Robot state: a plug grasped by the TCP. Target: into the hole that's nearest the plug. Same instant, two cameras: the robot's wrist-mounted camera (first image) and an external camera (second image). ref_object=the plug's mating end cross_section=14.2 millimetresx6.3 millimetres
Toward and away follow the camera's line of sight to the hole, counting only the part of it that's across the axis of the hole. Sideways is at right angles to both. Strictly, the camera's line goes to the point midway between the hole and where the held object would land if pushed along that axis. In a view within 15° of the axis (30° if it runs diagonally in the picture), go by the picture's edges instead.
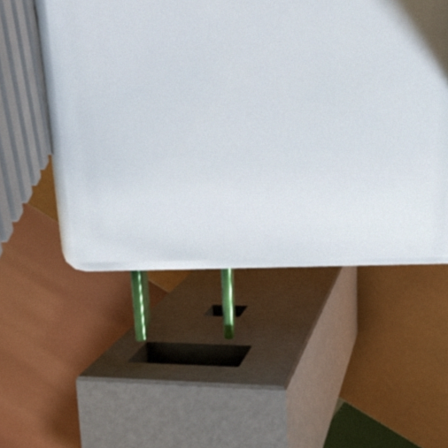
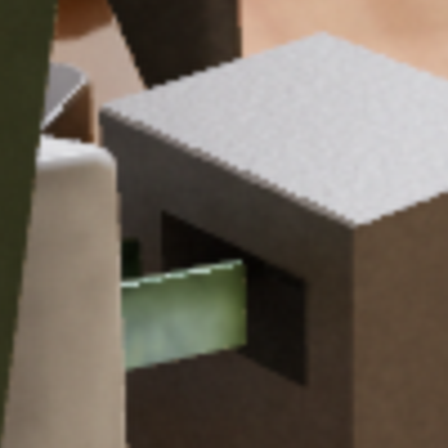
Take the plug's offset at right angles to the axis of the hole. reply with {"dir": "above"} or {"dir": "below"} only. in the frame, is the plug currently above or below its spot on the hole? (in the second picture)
{"dir": "above"}

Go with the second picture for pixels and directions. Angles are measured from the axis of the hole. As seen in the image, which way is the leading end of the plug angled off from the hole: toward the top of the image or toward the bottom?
bottom

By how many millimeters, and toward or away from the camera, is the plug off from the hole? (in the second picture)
0.9 mm toward the camera.

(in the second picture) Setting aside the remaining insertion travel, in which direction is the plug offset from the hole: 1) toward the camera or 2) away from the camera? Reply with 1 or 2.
1

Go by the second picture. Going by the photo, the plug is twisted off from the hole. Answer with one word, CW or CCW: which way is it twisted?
CCW
